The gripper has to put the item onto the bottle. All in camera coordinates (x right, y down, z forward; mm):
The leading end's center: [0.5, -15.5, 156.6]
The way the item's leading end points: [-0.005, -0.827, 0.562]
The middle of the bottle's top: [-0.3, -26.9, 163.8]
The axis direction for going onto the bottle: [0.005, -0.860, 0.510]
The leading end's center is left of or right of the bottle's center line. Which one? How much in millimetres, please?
Right, 1.0 mm
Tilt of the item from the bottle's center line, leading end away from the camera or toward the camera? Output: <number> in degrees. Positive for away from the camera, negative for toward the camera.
+4
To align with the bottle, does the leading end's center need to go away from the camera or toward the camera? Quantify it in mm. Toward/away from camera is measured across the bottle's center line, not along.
Away, 0.4 mm
